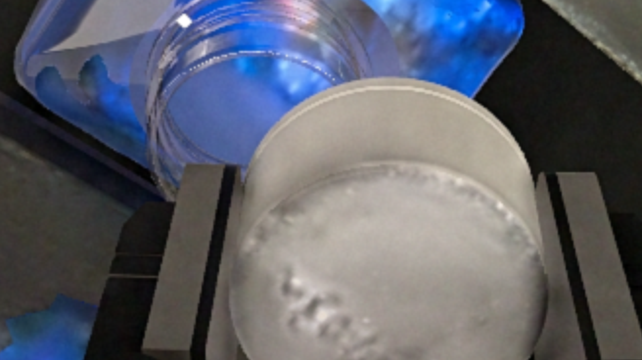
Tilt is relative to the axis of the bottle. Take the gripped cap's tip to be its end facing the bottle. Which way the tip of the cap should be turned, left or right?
It should be turned to the left.
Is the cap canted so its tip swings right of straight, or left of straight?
Right
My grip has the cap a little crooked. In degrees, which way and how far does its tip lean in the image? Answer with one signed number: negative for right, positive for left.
-6°
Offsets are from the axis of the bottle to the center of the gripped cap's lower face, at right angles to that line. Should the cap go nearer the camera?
Yes
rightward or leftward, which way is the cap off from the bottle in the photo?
rightward
